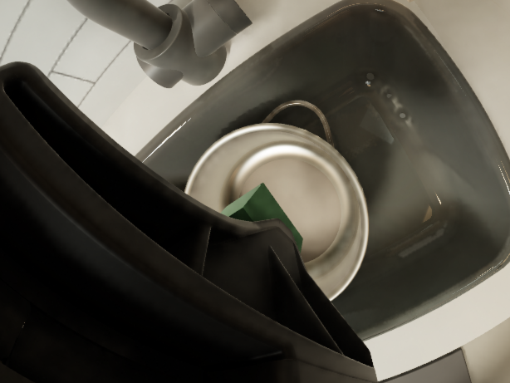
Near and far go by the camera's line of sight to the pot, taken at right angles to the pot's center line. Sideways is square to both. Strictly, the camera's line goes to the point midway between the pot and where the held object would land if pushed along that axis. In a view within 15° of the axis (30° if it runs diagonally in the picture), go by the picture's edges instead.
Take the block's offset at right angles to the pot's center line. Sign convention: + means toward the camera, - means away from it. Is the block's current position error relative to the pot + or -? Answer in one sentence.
The error is +.
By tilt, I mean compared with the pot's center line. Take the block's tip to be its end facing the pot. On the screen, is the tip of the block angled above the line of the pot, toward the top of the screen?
Yes
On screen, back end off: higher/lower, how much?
Lower, 15.0°
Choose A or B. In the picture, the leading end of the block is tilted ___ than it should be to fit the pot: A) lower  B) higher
B
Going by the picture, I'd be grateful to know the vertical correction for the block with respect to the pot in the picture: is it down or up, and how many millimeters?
Down, 1.9 mm
